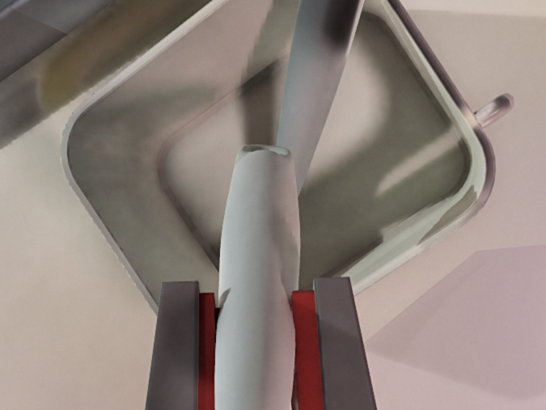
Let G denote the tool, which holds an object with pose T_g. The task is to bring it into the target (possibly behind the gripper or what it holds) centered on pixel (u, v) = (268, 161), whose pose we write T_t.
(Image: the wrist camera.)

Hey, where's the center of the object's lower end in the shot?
[265, 156]
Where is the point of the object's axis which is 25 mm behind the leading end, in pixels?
[263, 182]
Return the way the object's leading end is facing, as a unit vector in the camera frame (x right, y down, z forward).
[-0.02, -0.38, 0.93]
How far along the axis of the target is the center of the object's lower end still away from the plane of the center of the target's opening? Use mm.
Unclear from nearly end-on: roughly 0 to 10 mm. A side view would help.
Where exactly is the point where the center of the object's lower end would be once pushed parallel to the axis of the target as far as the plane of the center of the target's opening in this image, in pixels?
[267, 156]
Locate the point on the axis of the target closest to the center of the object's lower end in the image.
[266, 161]
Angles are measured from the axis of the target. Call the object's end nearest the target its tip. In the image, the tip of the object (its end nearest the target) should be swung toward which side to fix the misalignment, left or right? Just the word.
right
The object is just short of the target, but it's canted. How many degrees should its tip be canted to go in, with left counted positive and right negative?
-10°
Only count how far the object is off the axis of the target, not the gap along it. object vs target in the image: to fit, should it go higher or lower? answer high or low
low
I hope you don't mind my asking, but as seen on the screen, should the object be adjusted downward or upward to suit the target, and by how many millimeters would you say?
Downward, 1 mm
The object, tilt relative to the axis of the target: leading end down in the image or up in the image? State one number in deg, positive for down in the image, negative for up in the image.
-14
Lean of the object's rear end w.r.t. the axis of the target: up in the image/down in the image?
Down
